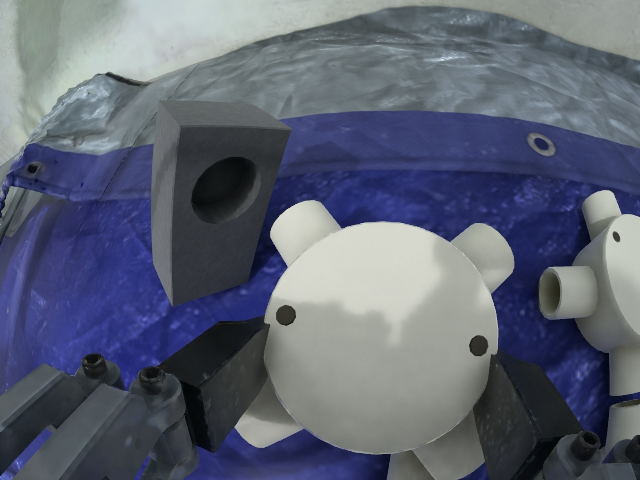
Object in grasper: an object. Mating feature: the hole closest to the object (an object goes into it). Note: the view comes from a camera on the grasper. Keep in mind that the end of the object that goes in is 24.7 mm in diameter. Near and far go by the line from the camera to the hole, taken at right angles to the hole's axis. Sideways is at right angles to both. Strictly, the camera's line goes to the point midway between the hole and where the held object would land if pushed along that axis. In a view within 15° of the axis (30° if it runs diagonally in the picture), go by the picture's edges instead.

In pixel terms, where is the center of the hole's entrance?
(227, 192)
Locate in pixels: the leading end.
(297, 222)
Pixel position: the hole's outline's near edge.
(205, 170)
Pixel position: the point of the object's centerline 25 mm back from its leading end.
(331, 271)
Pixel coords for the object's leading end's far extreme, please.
(306, 233)
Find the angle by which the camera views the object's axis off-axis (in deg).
60°
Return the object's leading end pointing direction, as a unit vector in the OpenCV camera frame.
[-0.53, -0.74, 0.42]
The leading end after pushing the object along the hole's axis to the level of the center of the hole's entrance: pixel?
(271, 197)
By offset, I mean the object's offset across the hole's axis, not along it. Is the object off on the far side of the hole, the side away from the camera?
Yes
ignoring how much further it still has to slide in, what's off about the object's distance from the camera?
it's too far
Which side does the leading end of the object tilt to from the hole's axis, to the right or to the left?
right
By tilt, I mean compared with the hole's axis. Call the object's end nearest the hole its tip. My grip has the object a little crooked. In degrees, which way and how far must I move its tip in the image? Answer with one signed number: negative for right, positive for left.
9°
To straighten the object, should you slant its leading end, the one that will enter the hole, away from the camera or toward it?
away
